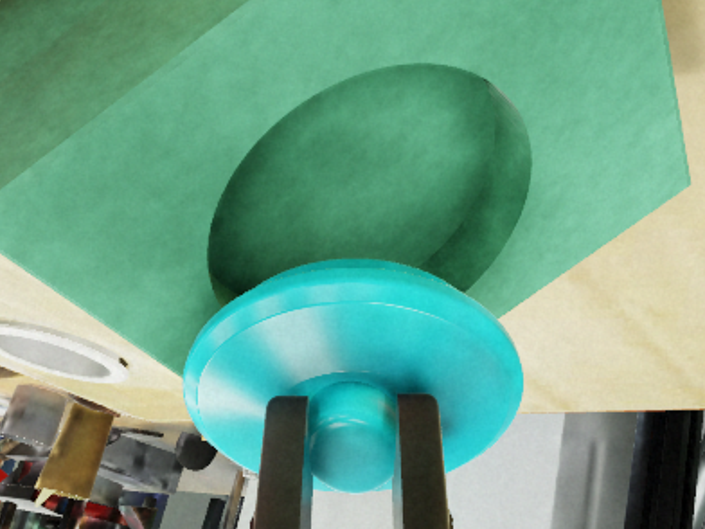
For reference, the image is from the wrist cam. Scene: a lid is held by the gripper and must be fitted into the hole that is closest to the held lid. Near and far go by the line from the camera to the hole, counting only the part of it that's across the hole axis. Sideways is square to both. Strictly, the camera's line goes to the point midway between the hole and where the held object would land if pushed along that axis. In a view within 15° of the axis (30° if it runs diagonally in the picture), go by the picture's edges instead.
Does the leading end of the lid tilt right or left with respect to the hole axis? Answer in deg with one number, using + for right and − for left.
+22
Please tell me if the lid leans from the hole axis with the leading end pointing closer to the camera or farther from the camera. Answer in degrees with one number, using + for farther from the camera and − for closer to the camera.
+10
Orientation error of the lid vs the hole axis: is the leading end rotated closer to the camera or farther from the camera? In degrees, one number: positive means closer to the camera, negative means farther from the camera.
-10
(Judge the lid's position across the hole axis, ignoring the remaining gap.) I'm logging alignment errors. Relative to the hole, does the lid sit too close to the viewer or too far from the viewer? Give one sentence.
It sits too far from the viewer.
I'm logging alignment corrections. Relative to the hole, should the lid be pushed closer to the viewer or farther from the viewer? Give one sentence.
It should be pushed closer to the viewer.
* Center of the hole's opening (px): (379, 228)
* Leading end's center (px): (355, 356)
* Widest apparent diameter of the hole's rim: 356 px
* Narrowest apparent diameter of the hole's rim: 250 px
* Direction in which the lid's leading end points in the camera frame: [-0.01, -0.74, 0.68]
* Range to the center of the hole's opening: 13.6 cm
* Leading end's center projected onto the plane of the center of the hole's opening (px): (334, 318)
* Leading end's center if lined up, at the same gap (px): (404, 265)
